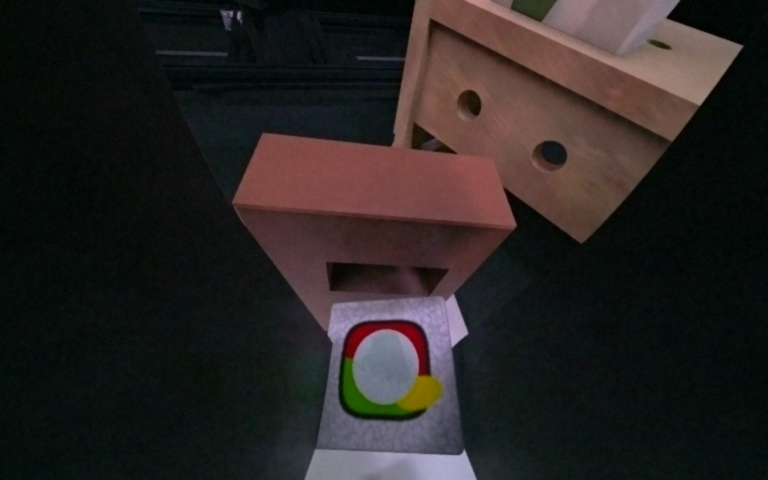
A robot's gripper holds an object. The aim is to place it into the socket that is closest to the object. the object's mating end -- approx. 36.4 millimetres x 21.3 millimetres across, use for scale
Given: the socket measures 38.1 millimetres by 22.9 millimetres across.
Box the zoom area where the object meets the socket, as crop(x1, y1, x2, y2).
crop(280, 160, 600, 480)
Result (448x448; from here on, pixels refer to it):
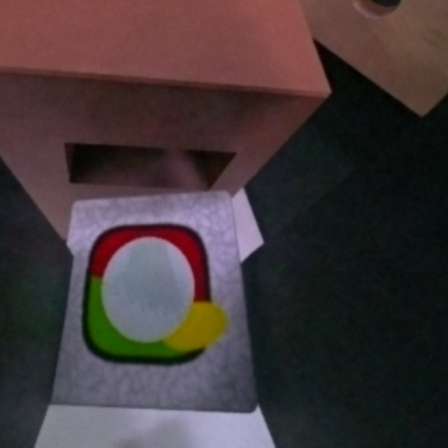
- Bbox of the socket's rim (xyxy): [63, 142, 237, 190]
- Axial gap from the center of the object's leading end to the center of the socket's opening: 7.9 mm
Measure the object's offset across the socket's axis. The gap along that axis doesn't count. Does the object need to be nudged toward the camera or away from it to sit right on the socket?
Toward it
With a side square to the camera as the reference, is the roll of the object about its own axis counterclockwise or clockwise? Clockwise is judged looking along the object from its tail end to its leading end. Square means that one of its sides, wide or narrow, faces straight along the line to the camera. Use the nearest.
Counterclockwise
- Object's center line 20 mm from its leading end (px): (157, 301)
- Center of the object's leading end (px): (156, 210)
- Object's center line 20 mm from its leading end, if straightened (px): (158, 301)
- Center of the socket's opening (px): (146, 169)
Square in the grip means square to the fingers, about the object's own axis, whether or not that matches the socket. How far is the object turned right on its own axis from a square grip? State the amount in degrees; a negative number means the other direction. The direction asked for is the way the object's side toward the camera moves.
-13
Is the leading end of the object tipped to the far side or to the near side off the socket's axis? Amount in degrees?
1 degree to the far side
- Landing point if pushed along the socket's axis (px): (156, 180)
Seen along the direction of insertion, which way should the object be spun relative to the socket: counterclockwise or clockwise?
It should be spun clockwise.
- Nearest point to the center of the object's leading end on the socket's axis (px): (146, 200)
